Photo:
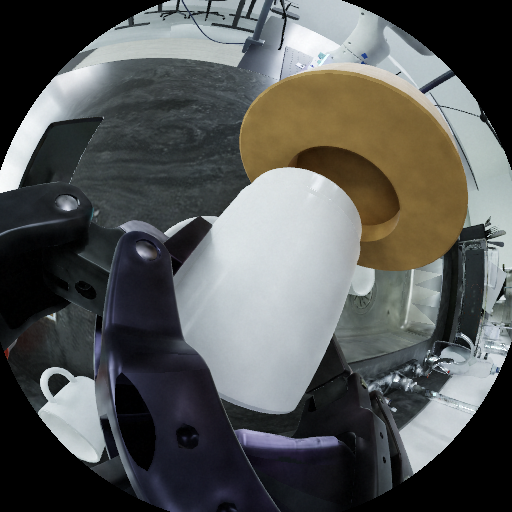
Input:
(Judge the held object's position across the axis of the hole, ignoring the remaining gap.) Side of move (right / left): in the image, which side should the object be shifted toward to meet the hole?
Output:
Right

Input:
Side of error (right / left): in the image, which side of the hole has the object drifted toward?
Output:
Left

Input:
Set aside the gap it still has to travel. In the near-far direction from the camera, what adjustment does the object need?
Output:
Move it nearer the camera.

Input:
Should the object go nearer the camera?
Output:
Yes

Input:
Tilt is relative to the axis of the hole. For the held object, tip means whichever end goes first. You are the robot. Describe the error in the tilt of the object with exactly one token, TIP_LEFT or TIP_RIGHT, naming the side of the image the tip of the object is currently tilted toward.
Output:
TIP_LEFT

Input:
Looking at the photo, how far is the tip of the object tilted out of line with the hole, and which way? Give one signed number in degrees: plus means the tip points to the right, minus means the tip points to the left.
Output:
-5°

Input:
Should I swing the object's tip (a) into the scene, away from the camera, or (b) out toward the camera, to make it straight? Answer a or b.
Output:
b

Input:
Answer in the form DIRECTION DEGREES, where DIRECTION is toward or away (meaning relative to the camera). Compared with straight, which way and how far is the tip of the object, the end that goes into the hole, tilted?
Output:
away 11
